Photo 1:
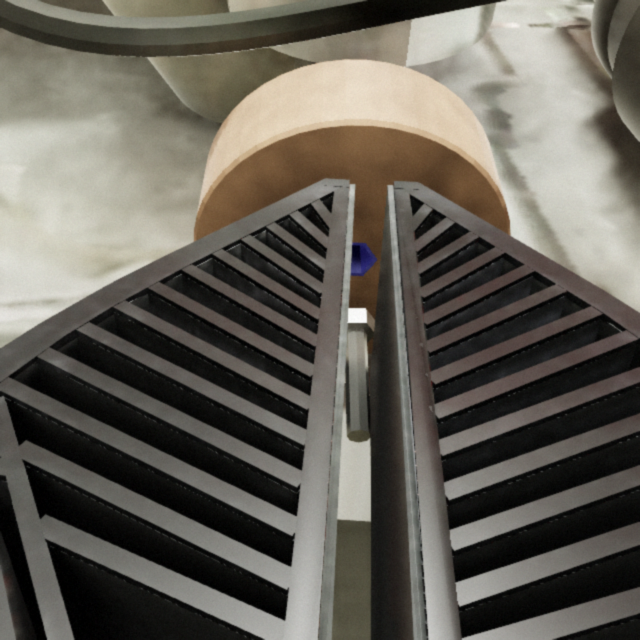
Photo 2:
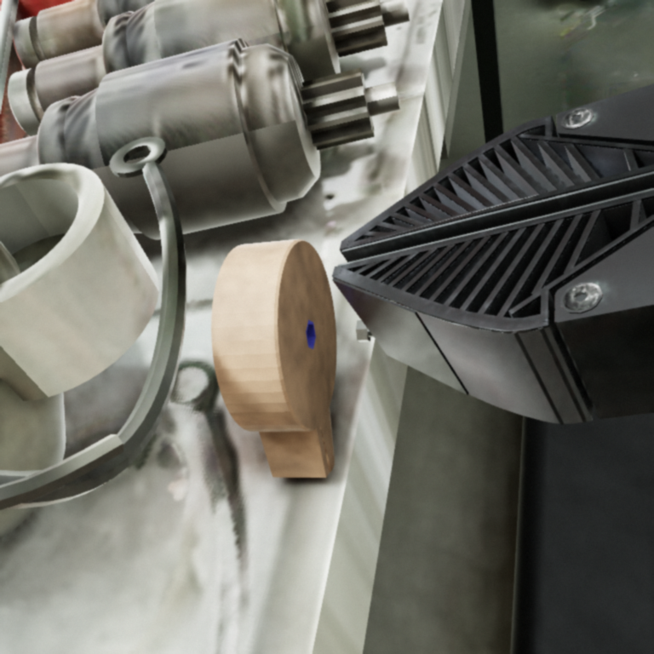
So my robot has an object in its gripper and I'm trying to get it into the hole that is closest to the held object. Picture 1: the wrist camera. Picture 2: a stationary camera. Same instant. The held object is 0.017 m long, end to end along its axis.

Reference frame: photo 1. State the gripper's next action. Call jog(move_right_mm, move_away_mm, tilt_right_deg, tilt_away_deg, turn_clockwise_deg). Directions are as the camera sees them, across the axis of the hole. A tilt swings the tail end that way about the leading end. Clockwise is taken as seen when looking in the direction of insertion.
jog(-0.2, 0.0, 0, -1, 0)
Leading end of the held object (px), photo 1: [354, 319]
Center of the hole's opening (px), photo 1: [351, 259]
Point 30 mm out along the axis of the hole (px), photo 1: [357, 449]
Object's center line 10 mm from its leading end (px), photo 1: [357, 384]
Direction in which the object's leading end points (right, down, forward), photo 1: [0.00, -0.77, 0.64]
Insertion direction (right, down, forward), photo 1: [0.01, -0.75, 0.66]
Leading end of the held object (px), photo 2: [358, 331]
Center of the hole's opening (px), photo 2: [310, 334]
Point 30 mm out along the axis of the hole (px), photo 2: [443, 327]
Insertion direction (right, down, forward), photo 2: [-0.96, 0.05, 0.28]
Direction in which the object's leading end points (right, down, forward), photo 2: [-0.96, 0.04, 0.27]
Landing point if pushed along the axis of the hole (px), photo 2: [311, 333]
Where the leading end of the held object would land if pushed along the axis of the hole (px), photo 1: [352, 259]
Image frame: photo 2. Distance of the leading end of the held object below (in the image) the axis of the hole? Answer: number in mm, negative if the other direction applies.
-0.2
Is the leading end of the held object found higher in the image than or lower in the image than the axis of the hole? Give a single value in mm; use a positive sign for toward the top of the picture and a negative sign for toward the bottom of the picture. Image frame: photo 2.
0.2
